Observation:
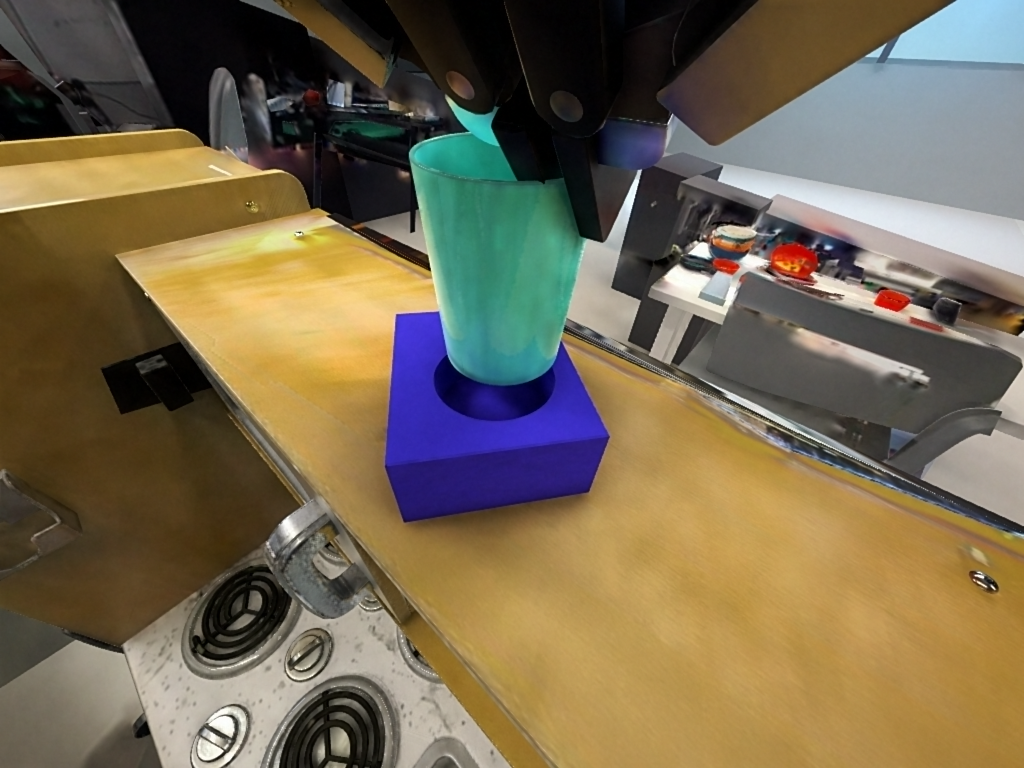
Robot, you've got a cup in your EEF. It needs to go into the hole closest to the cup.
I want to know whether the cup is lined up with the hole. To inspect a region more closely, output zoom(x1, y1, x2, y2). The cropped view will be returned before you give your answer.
zoom(360, 70, 810, 520)
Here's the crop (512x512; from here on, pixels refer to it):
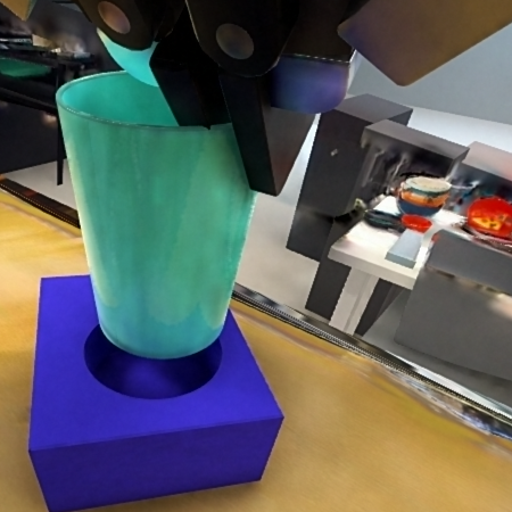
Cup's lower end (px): (162, 317)
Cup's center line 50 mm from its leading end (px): (164, 162)
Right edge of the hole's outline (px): (222, 349)
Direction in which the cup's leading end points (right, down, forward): [-0.03, 0.71, 0.71]
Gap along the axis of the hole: 8.0 mm
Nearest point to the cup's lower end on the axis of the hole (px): (154, 329)
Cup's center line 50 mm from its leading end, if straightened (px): (168, 160)

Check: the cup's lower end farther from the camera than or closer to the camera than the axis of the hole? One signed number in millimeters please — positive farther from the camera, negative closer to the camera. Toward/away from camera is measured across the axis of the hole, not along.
6.5

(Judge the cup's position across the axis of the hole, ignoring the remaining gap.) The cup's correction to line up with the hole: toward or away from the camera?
Toward

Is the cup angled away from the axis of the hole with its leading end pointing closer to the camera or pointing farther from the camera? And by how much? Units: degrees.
Farther, 2°

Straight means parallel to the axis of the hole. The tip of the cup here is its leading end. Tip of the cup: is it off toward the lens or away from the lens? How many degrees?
Away from the lens, 2°

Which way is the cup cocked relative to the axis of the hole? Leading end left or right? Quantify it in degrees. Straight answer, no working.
Right, 1°

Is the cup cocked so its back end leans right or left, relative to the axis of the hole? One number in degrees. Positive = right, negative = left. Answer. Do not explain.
-1

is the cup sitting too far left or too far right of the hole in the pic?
too far right

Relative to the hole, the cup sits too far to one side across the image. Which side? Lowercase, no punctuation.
right
